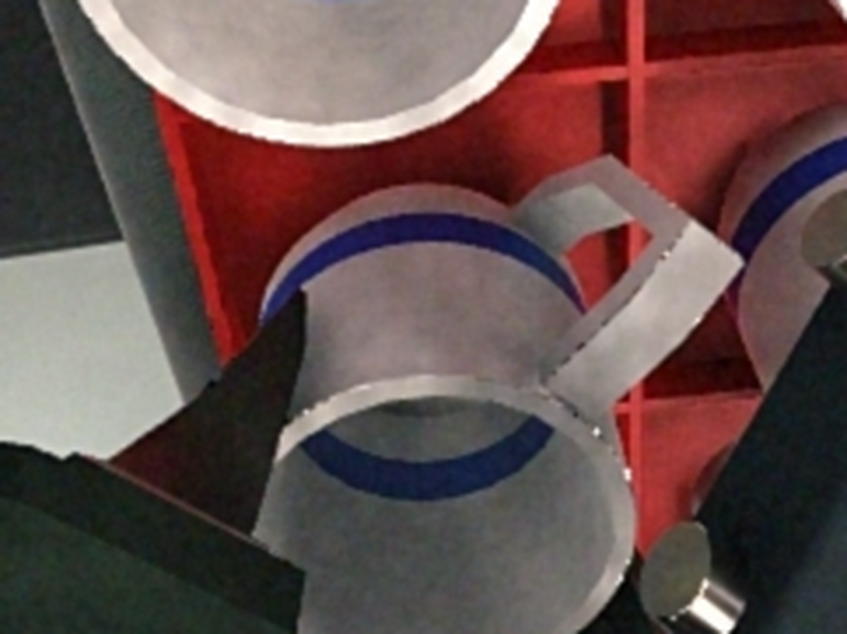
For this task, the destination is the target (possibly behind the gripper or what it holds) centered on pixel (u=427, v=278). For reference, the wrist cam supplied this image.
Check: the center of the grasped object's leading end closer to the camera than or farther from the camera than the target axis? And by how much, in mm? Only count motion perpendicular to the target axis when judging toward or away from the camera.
Farther, 1 mm
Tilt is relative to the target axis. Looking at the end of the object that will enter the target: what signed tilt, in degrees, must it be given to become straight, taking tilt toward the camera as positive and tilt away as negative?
5°
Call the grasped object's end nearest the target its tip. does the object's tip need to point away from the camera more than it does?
no
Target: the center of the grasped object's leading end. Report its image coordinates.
(424, 300)
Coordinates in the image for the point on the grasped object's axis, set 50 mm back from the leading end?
(430, 501)
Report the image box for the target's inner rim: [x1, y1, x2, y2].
[176, 78, 629, 448]
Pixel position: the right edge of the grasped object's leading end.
(559, 292)
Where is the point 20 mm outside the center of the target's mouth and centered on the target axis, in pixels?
(431, 351)
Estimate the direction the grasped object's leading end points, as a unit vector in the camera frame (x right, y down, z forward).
[-0.10, -0.43, 0.90]
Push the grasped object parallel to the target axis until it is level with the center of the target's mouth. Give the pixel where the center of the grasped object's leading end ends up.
(423, 282)
